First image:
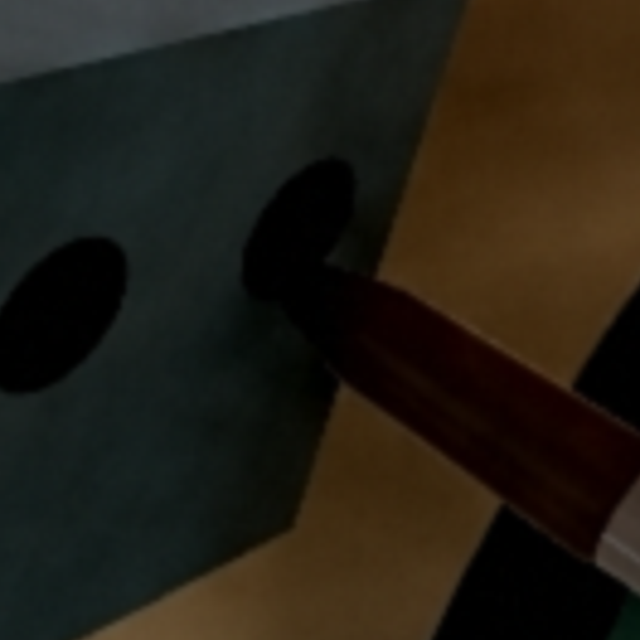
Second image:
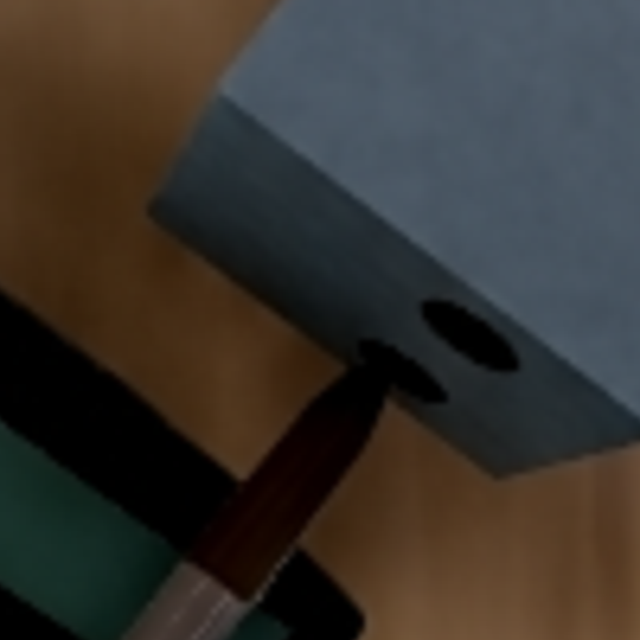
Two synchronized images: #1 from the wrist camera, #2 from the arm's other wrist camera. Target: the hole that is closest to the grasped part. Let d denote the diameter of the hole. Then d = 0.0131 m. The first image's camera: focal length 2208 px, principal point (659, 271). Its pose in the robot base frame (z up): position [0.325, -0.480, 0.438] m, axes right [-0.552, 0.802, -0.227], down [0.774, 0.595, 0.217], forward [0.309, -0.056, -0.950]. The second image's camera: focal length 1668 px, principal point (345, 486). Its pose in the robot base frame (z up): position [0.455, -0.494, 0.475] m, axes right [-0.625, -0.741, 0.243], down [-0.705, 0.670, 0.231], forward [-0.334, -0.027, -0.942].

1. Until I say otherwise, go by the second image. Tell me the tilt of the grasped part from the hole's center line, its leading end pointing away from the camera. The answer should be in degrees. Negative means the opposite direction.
-4
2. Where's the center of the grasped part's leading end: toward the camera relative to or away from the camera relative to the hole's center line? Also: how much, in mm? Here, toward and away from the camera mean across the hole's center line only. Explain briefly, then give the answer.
The second image: leading end at (385, 360), hole at (401, 371)
The first image: leading end at (279, 271), hole at (299, 229)
Let g be the gap along the axis, d the offset away from the second image's camera, and s the offset to the right in the second image
s ≈ -2.5 mm
In the second image it looks 0.0 mm out along the axis: 0.96 g + 0.29 d = 0.0
In the first image it looks 3.6 mm across the axis (down is positive): -0.67 d - 0.74 s = 3.6
Solving: g = 0.8 mm, d = -2.6 mm
=> Toward, 2.6 mm
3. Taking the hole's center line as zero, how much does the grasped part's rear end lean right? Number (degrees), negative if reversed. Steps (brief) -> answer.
Leading end at (385, 360)
30 mm back along its center line: (237, 555)
If it were straight, that would be at (246, 560)
The difference has a component of 11.0 px left
At about 8.41 px/mm, that's 11.0 / 8.41 = 1.3 mm
Its rear end leans asin(1.3 / 30) = 2° that way, so its leading end points right
=> -2
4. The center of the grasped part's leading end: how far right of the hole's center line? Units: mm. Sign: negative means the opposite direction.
-2.5
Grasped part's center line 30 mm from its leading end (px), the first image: (586, 479)
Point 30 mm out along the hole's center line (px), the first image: (597, 432)
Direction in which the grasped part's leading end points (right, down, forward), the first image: [-0.81, -0.52, 0.27]
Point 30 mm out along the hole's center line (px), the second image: (265, 569)
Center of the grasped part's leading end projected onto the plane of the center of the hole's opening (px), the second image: (389, 355)
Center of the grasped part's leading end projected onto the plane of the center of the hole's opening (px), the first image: (271, 266)
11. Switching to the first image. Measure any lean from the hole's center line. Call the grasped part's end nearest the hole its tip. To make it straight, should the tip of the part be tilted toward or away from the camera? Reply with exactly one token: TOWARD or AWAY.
AWAY
